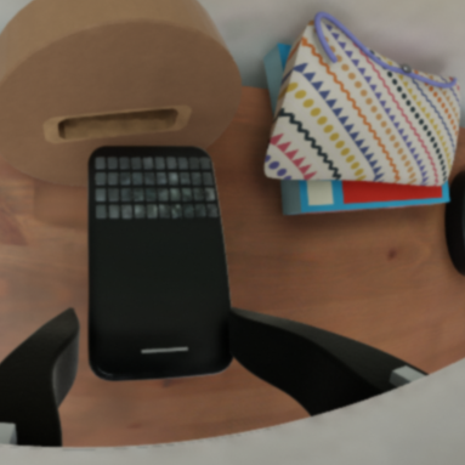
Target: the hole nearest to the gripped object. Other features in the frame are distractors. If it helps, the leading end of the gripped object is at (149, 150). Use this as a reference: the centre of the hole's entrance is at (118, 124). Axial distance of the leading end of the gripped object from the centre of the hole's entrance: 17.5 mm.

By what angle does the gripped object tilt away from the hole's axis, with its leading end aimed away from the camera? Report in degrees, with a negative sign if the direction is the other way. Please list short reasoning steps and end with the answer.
If it were straight, the gripped object would be seen about 59° from end-on
It's seen about 60° from end-on
Its back end leans 60 - 59 = 1° further from the camera, so its leading end points nearer to the camera
Answer: -1
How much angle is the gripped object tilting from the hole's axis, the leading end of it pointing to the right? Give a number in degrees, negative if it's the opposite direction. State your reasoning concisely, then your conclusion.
Leading end at (149, 150)
50 mm back along its center line: (157, 255)
If it were straight, that would be at (173, 252)
The difference has a component of 16.7 px to the left
At about 2.43 px/mm, that's 16.7 / 2.43 = 6.9 mm
Its back end leans asin(6.9 / 50) = 8° that way, so its leading end points to the right
Answer: +8
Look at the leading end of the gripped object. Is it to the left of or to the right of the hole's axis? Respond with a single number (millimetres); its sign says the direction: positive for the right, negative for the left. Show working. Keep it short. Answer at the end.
Leading end at (149, 150), hole at (118, 124)
Gap along the axis ≈ 17.5 mm
Pushed straight in, it lands at (141, 121)
Its miss has a component of 22.7 px to the right
Scale that way ≈ 2.04 px/mm
Offset = 22.7 / 2.04 = 11.1 mm
Answer: +11.1
